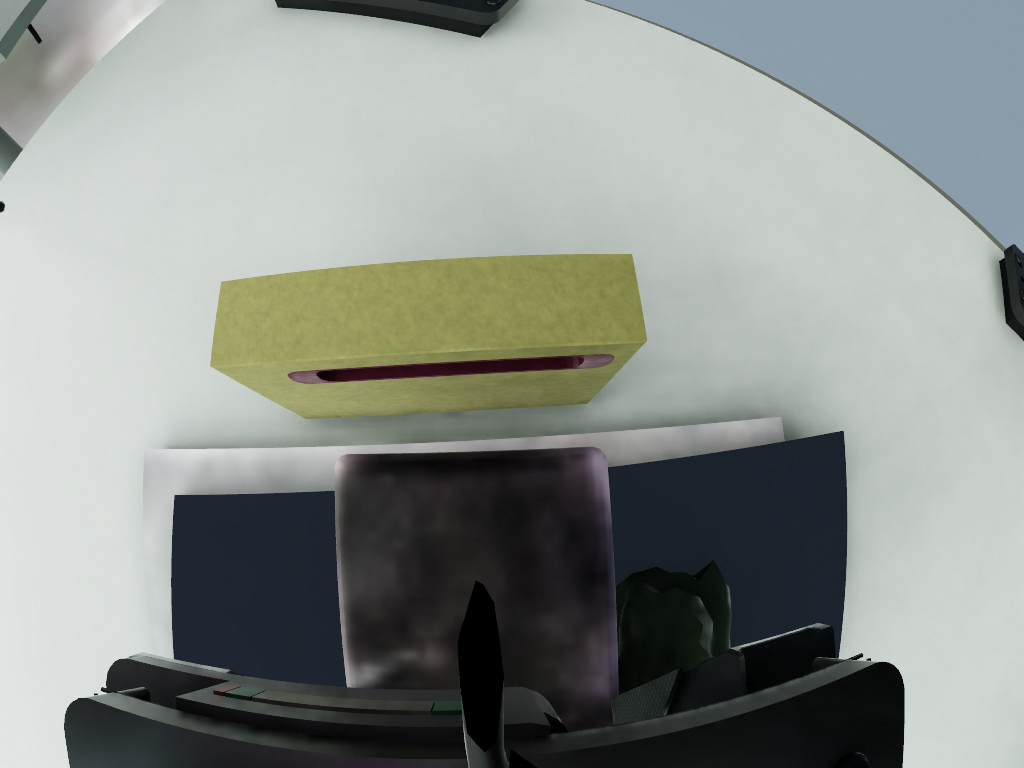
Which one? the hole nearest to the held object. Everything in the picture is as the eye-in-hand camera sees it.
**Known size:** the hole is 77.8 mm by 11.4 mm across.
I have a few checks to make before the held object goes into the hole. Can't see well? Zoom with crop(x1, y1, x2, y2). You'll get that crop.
crop(230, 130, 790, 690)
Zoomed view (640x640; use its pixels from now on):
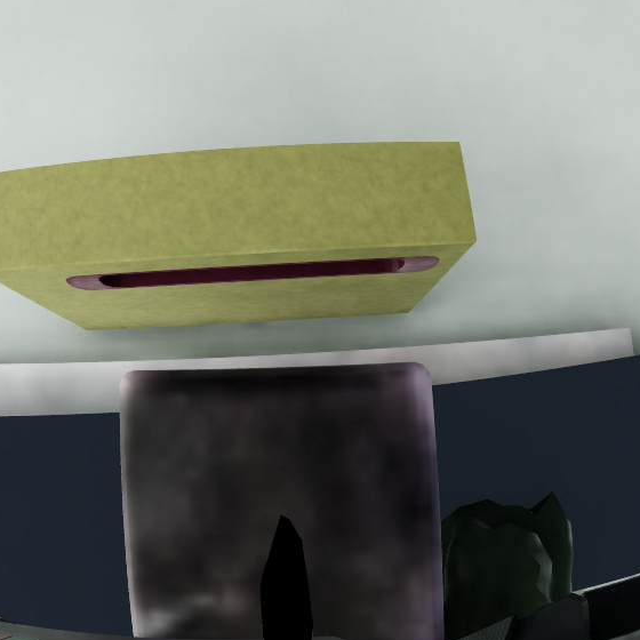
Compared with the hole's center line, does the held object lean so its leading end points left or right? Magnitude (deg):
1° right
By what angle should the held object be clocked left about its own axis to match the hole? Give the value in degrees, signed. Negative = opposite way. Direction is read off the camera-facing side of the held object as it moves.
+2
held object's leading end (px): (274, 367)
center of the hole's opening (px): (249, 273)
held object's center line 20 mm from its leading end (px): (277, 450)
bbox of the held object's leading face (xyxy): [120, 358, 427, 372]
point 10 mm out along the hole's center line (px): (251, 312)
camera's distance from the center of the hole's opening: 13.8 cm
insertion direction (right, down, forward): [-0.07, -0.97, 0.25]
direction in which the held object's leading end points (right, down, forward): [-0.05, -0.97, 0.25]
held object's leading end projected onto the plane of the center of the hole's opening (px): (269, 272)
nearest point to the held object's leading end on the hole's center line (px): (253, 368)
